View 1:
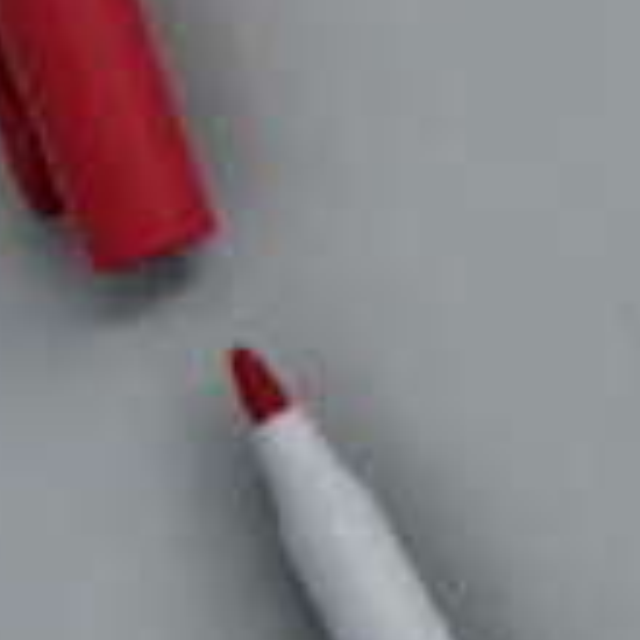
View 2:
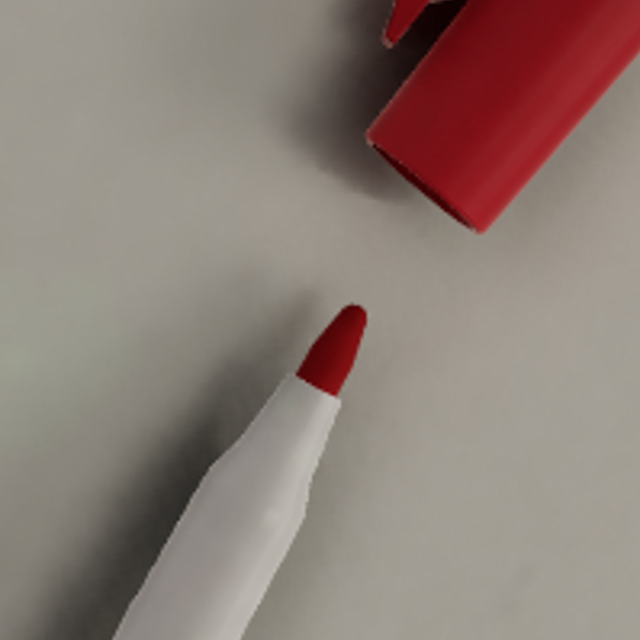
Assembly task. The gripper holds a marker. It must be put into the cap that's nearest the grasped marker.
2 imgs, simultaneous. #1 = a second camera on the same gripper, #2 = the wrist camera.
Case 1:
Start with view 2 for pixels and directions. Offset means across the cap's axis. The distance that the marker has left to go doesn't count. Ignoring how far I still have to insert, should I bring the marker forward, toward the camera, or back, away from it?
I should bring it forward.
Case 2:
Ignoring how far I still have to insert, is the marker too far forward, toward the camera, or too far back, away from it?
It's too far back.
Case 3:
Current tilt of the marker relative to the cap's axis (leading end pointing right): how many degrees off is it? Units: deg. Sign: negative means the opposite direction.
-11
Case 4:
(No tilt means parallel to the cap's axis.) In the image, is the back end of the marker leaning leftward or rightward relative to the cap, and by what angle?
Rightward, 11°
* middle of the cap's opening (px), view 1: (157, 255)
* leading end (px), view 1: (235, 346)
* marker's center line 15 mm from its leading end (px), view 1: (323, 509)
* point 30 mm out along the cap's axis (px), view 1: (284, 604)
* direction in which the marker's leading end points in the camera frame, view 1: [-0.47, -0.88, 0.05]
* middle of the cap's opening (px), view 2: (422, 187)
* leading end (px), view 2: (360, 305)
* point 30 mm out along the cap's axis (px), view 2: (154, 514)
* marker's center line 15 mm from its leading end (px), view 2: (260, 485)
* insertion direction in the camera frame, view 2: [0.64, -0.76, -0.15]
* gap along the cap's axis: 9.0 mm
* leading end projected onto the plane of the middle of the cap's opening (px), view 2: (441, 206)
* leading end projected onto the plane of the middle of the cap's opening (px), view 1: (197, 241)
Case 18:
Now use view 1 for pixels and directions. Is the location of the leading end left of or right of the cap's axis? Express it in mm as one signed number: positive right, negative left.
3.4
